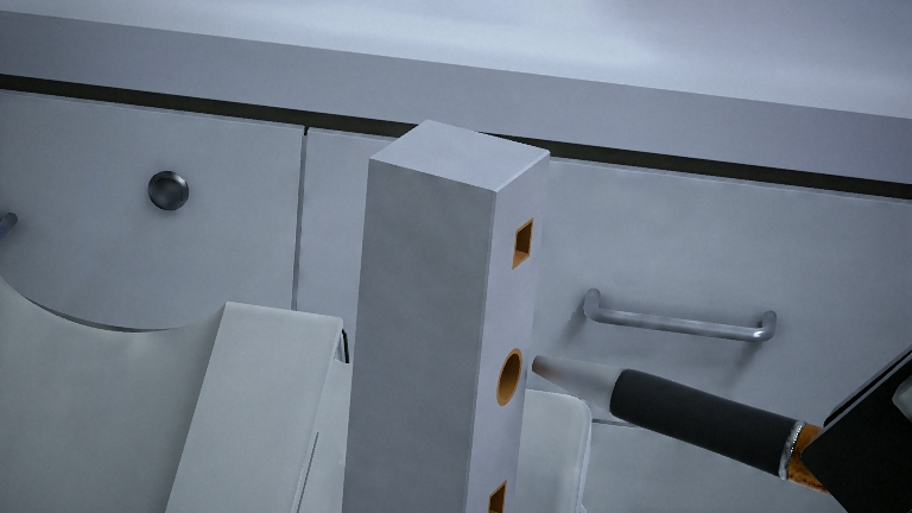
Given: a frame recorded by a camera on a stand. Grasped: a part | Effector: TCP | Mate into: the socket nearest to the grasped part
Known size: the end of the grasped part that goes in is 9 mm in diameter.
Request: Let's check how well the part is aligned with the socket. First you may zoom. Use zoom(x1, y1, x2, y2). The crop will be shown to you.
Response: zoom(420, 220, 680, 480)
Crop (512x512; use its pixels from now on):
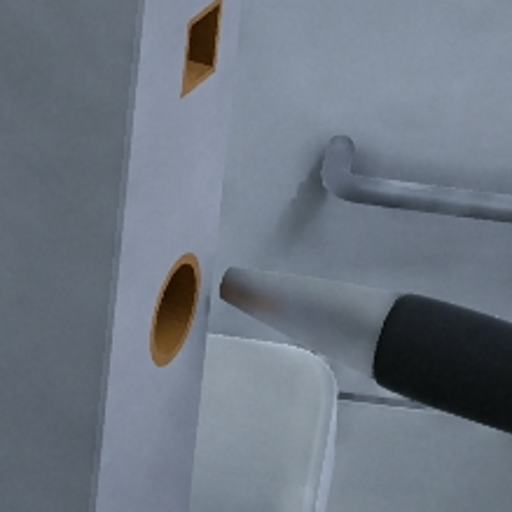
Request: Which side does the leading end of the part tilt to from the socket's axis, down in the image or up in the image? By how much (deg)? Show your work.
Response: Leading end at (225, 282)
20 mm back along its center line: (407, 343)
If it were straight, that would be at (406, 333)
The difference has a component of 9.2 px down in the image
At about 9.95 px/mm, that's 9.2 / 9.95 = 0.9 mm
Its rear end leans asin(0.9 / 20) = 3° that way, so its leading end points up in the image
=> Up, 3°
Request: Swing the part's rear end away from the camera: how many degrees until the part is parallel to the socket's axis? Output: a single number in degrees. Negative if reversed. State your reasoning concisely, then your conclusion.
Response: If it were straight, the part would be seen about 71° from end-on
It's seen about 74° from end-on
Its rear end leans 74 - 71 = 3° farther from the camera, so its leading end points closer to the camera
=> -3
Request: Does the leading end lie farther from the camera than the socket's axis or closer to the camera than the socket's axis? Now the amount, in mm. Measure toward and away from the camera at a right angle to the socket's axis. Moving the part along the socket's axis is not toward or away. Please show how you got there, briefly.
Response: Leading end at (225, 282), socket at (175, 309)
Gap along the axis ≈ 1.4 mm
Pushed straight in, it lands at (213, 279)
Its miss has a component of 27.9 px farther from the camera
Scale that way ≈ 3.34 px/mm
Offset = 27.9 / 3.34 = 8.4 mm
=> Farther, 8.4 mm
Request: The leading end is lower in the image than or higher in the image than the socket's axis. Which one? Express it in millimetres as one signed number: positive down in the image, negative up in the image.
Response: -4.0
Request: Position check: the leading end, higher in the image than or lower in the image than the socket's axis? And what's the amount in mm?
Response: Higher, 4.0 mm
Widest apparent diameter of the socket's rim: 97 px
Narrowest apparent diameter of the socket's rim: 33 px
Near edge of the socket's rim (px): (159, 305)
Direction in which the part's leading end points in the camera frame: [-0.90, -0.30, 0.31]
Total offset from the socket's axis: 9.3 mm
